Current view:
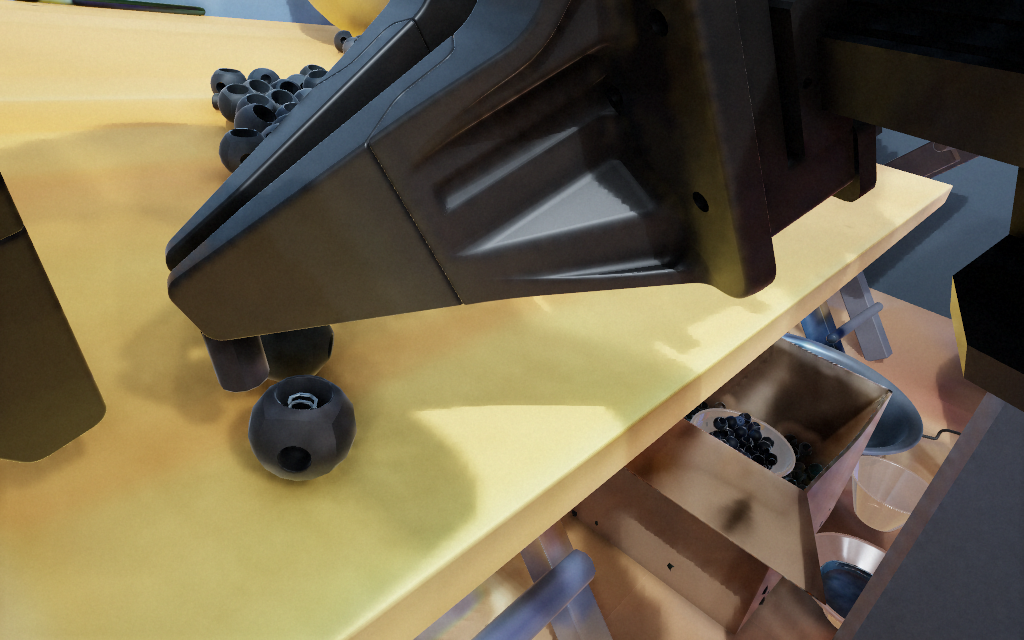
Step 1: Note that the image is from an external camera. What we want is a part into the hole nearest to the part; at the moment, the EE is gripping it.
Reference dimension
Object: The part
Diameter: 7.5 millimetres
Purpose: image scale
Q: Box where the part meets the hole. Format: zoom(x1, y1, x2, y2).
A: zoom(110, 170, 440, 500)
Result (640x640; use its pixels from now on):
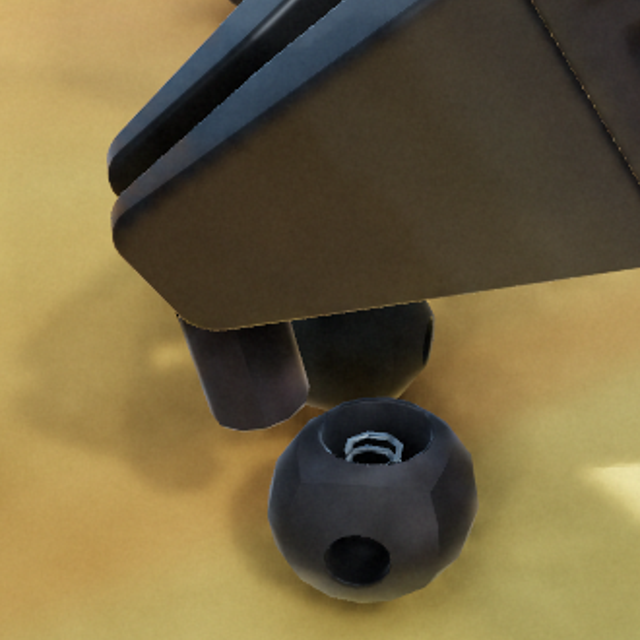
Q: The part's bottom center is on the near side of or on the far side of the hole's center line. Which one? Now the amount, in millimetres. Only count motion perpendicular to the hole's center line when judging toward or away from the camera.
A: 0 mm
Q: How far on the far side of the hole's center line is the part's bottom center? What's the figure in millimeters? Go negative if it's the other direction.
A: 0
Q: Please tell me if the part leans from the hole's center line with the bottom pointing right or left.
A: right
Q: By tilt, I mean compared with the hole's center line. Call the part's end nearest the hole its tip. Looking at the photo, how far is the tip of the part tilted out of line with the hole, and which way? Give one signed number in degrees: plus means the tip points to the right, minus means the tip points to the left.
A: 13°
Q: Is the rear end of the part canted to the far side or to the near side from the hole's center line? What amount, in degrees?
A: 1° to the near side
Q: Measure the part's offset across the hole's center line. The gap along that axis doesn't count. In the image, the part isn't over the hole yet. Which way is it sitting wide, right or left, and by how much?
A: Left, 9 mm
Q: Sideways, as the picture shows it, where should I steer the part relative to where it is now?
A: Further right
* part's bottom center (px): (262, 404)
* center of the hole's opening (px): (377, 431)
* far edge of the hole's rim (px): (376, 400)
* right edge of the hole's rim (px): (432, 429)
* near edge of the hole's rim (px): (379, 463)
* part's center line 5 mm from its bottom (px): (246, 355)
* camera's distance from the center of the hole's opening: 11.7 cm
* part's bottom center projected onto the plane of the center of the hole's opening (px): (263, 437)
